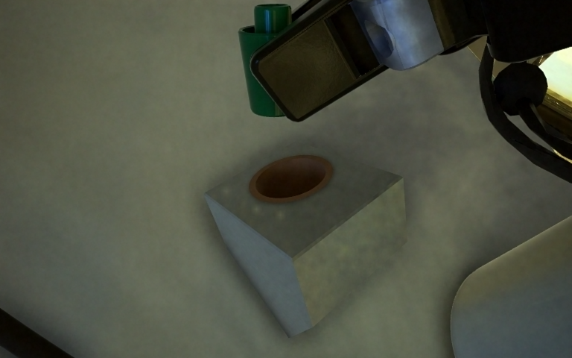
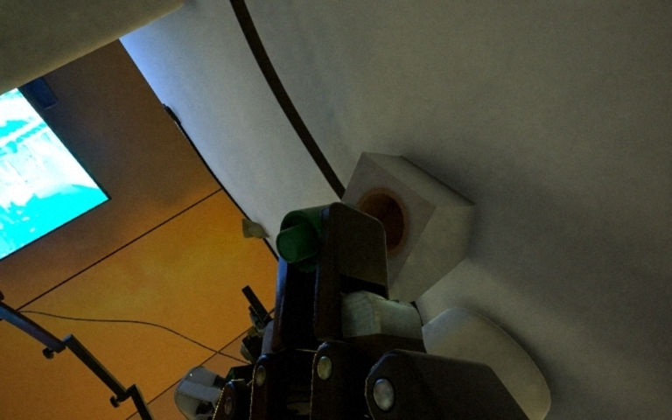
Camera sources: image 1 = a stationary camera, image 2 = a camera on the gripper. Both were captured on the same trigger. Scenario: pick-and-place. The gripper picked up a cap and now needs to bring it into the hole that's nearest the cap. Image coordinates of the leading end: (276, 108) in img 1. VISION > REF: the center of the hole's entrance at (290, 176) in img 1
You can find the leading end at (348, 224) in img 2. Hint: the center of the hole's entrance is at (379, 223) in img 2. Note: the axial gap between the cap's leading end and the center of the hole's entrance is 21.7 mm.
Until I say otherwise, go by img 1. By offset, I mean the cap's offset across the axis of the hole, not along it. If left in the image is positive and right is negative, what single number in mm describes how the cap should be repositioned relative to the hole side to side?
+1.3 mm

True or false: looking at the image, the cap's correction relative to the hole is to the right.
False

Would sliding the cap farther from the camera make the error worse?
Yes

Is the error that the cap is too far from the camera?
Yes

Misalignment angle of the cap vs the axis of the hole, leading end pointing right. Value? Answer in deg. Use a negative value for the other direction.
-12

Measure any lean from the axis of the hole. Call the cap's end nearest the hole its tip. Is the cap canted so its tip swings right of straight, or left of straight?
Left
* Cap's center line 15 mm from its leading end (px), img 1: (274, 56)
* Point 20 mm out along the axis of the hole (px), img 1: (274, 119)
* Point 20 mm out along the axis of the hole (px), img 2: (342, 225)
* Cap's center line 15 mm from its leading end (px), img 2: (317, 235)
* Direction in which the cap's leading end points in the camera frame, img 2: [0.66, -0.21, 0.72]
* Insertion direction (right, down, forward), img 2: [0.73, -0.02, 0.69]
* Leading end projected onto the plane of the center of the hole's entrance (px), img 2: (388, 221)
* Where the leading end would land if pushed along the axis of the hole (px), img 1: (292, 169)
